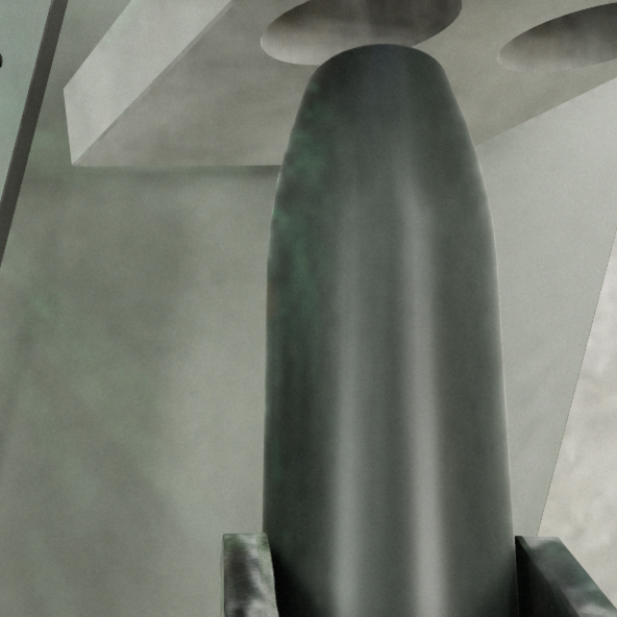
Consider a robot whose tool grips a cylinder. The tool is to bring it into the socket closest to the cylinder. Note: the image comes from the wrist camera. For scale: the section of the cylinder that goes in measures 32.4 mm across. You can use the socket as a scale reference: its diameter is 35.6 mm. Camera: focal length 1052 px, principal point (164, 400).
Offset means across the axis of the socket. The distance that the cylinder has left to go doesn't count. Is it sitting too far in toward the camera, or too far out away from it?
Too far out away from it
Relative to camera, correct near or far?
Near
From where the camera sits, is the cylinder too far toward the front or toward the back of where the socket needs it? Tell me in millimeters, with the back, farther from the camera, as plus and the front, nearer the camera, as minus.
+5 mm
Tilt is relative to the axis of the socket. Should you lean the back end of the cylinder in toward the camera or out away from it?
away
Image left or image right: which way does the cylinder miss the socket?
Image right
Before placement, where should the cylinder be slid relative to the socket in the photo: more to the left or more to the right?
It should be slid more to the left.
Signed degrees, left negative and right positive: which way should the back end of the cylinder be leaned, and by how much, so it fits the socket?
+5.0°
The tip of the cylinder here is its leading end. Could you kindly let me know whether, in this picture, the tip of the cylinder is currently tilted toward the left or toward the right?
The tip is tilted toward the right.
